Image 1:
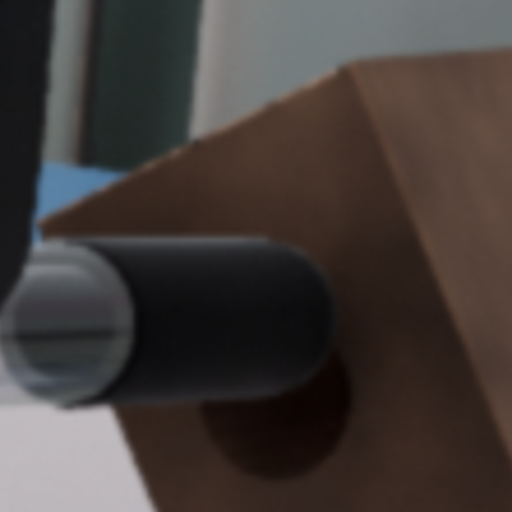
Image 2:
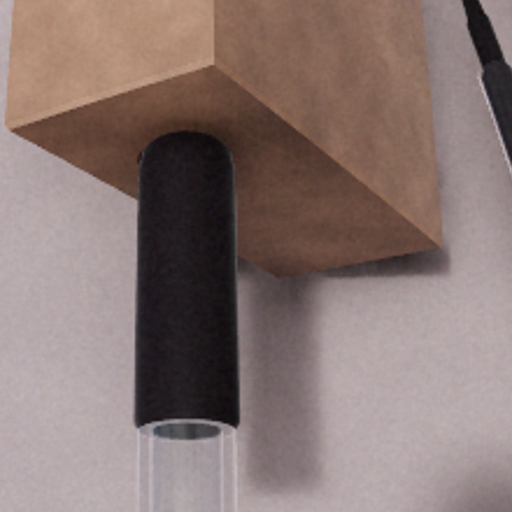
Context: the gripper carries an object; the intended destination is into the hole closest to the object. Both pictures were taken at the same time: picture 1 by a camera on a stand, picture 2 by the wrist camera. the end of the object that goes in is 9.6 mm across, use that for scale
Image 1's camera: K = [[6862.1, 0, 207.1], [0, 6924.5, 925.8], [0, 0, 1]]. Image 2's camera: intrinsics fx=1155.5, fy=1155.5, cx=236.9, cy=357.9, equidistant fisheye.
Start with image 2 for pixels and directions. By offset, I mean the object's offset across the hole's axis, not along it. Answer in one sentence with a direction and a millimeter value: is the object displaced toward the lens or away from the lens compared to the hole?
It is displaced 4.9 mm toward the lens.
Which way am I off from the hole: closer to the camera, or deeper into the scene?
Closer to the camera.
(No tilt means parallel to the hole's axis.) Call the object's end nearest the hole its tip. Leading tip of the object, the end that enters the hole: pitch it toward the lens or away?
Toward the lens
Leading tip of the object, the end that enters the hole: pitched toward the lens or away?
Away
